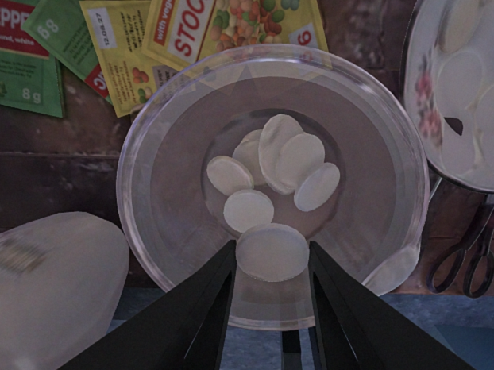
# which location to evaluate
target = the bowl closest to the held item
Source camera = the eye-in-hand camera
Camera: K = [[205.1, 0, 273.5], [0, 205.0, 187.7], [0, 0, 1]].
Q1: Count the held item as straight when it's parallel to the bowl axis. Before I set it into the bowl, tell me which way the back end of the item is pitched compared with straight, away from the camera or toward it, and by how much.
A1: Away from the camera by 11°
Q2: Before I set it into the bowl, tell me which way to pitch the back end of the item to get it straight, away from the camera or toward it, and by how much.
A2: Toward the camera by 11°
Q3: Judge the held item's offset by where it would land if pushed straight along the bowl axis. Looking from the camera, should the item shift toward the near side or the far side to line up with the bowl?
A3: Near side
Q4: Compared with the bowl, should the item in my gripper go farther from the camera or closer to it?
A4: It should go closer to the camera.
